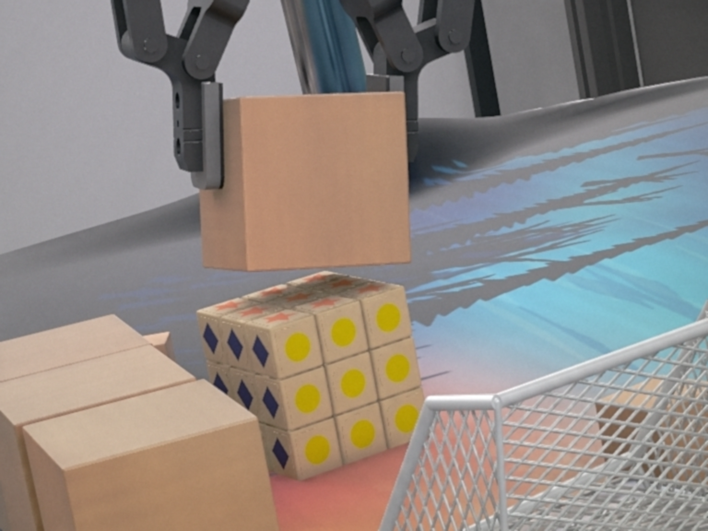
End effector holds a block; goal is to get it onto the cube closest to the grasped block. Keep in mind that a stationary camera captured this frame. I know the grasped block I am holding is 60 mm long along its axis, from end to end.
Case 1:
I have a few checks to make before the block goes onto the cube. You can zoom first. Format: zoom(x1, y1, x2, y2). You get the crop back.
zoom(70, 0, 450, 380)
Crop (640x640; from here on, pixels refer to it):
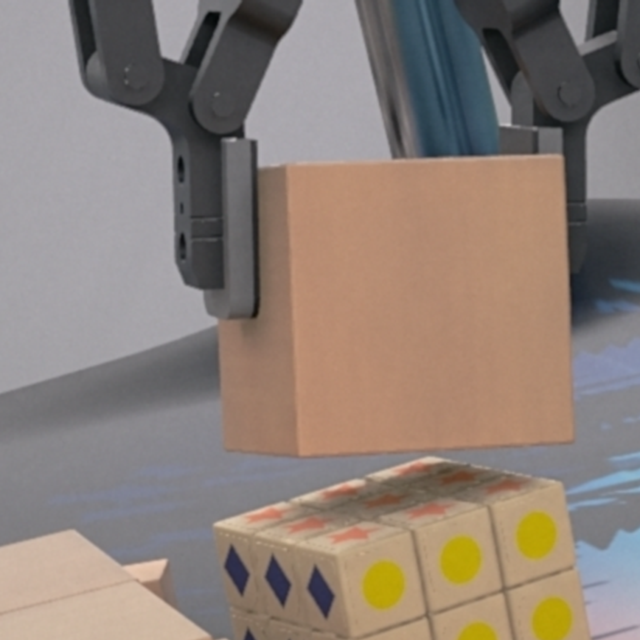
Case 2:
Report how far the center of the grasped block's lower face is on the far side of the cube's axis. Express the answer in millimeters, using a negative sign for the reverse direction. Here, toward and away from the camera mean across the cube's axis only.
0.0
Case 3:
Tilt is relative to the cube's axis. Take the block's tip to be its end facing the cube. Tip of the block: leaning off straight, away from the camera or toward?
Toward
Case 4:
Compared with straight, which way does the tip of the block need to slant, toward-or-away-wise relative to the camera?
Away from the camera
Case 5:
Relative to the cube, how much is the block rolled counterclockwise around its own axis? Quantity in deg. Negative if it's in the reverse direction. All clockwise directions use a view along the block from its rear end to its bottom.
-12.1
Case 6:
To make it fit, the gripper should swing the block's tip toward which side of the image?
Right
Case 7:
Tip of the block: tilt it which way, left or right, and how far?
8.3° to the right
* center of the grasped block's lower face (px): (395, 447)
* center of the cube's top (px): (384, 500)
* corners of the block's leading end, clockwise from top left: (222, 451), (485, 437), (576, 443), (298, 458)
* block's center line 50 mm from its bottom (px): (385, 210)
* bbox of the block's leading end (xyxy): [222, 437, 576, 458]
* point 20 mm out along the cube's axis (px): (367, 409)
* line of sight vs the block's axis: 87.8°
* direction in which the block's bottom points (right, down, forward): [0.04, 1.00, 0.04]
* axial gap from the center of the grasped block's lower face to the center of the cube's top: 10.8 mm
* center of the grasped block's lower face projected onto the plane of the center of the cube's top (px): (405, 496)
